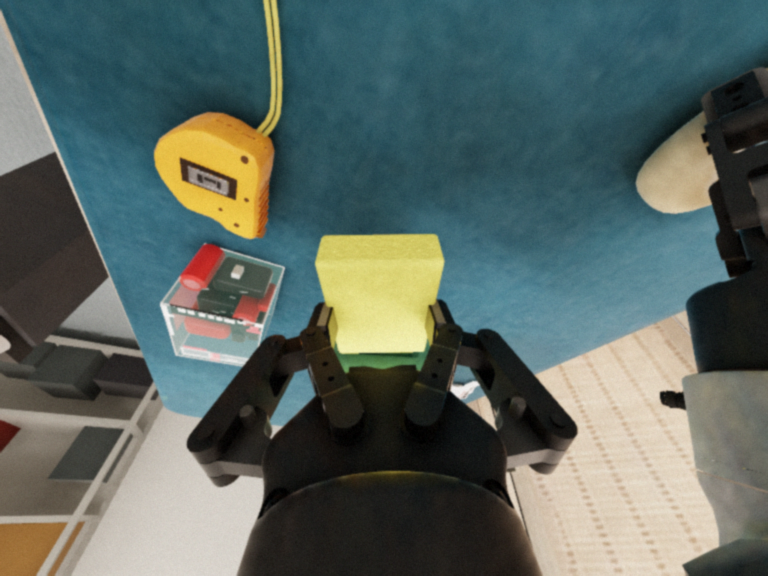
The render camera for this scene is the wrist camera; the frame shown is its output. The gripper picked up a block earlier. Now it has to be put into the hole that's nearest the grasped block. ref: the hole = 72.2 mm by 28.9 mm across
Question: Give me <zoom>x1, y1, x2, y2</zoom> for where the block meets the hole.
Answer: <zoom>270, 220, 490, 440</zoom>
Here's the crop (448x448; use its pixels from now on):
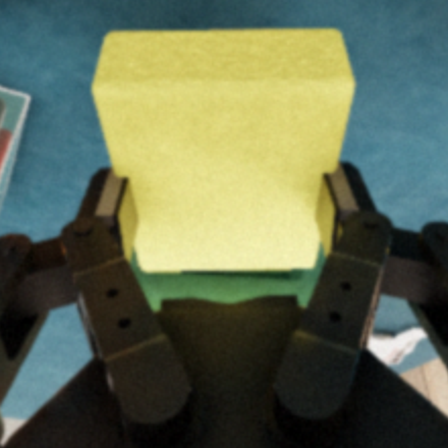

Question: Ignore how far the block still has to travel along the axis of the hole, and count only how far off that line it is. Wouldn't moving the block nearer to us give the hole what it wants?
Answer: No

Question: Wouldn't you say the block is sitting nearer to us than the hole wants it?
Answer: Yes

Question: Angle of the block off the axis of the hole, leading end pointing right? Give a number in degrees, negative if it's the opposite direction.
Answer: +10
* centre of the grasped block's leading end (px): [227, 243]
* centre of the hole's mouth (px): [221, 245]
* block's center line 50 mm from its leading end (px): [225, 166]
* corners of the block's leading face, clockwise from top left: [147, 219], [306, 216], [314, 270], [140, 273]
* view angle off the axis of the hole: 31°
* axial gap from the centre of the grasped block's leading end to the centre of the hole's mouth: 13.9 mm
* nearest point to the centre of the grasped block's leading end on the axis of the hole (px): [226, 229]
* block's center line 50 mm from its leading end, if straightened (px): [249, 170]
